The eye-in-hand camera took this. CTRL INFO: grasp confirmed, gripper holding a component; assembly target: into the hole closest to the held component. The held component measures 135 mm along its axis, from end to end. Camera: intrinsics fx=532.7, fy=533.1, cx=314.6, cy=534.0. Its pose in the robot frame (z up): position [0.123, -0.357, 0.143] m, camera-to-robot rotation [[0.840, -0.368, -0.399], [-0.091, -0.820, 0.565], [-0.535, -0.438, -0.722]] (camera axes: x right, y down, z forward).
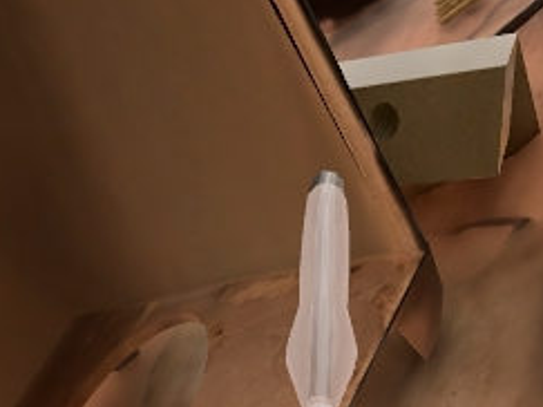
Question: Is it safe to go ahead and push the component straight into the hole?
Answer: No. Swing the component's rear end 15° left and 5° up in the image, pivoting on its leading end. Move the component 4 mm left and 9 mm down in the image. Then guide it straight in.
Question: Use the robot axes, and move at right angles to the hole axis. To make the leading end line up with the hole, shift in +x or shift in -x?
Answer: -x
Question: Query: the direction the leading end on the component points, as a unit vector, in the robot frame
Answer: [0.13, 0.99, -0.02]
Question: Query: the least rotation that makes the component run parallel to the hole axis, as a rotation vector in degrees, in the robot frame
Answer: [-13, 1, -10]
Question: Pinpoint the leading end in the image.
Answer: [326, 189]
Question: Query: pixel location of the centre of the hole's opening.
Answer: [383, 122]
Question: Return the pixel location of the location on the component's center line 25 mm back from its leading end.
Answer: [325, 245]
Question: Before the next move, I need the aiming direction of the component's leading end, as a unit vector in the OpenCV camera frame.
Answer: [0.03, -0.85, 0.53]
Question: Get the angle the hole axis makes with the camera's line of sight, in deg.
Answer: 19
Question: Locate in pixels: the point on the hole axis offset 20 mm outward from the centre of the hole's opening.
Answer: [370, 141]
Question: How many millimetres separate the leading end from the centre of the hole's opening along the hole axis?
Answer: 87 mm
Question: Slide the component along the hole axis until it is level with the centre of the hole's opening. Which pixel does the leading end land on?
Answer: [397, 90]
